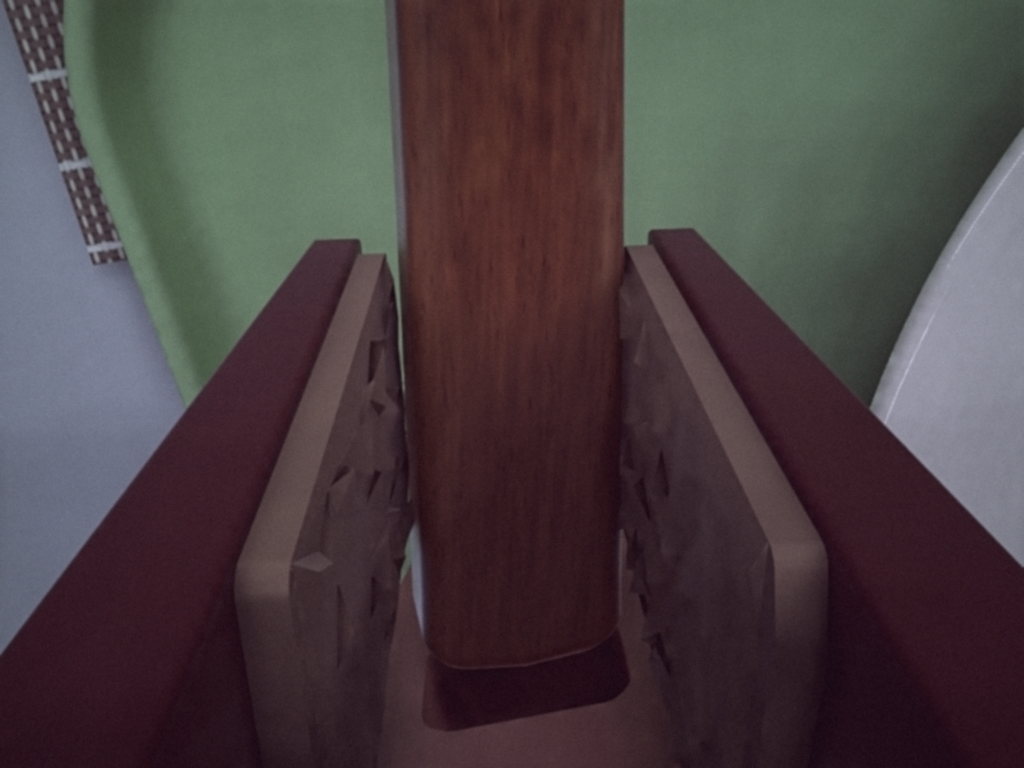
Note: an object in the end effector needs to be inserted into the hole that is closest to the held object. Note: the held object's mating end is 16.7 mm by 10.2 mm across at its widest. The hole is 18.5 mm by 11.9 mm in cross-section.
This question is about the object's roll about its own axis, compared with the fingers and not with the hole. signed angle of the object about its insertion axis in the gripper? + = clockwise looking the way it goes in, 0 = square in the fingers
-11°
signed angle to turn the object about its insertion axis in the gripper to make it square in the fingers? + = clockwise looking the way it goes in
+11°
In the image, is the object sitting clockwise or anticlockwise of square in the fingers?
anticlockwise
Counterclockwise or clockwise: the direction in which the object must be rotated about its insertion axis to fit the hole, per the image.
clockwise
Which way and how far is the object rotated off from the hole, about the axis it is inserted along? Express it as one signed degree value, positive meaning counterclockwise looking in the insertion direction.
+11°
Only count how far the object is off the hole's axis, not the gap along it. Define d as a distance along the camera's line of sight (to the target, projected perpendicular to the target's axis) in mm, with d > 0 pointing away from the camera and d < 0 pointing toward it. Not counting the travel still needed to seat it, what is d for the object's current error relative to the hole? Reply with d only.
-1
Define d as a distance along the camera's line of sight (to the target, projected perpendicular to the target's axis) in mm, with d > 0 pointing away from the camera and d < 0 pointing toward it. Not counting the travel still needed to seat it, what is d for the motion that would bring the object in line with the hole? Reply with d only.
1
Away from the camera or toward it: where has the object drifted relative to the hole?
Toward it
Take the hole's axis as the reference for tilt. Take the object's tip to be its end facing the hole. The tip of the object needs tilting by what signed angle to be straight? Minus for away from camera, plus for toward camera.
+2°
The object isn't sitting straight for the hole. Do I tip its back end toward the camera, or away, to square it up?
Away
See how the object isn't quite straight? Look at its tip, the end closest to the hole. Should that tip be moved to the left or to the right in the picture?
Right
